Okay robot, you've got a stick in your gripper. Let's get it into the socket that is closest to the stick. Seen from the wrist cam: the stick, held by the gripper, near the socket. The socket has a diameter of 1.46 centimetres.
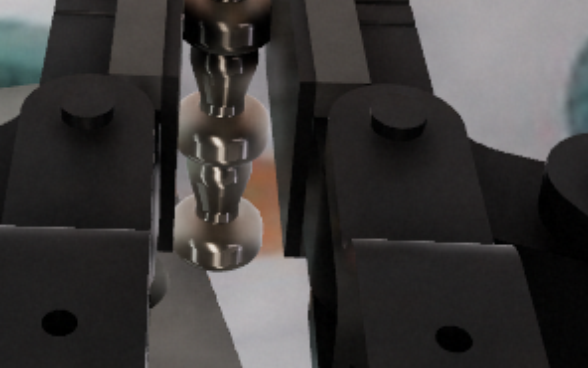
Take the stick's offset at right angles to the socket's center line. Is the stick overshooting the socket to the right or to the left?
right

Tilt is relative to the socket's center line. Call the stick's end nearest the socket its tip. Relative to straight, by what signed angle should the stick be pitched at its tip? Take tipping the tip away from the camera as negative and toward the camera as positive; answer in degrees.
-3°

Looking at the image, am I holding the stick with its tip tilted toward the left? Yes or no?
Yes

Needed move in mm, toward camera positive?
-2.1 mm

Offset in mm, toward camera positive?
2.1 mm

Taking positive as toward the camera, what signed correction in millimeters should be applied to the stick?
-2.1 mm
